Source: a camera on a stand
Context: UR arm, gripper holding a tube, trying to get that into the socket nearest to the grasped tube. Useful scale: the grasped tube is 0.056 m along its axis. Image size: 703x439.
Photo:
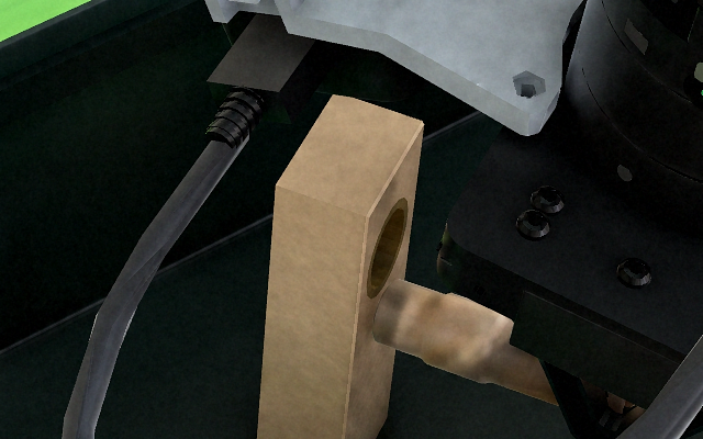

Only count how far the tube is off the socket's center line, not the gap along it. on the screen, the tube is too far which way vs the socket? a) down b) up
a
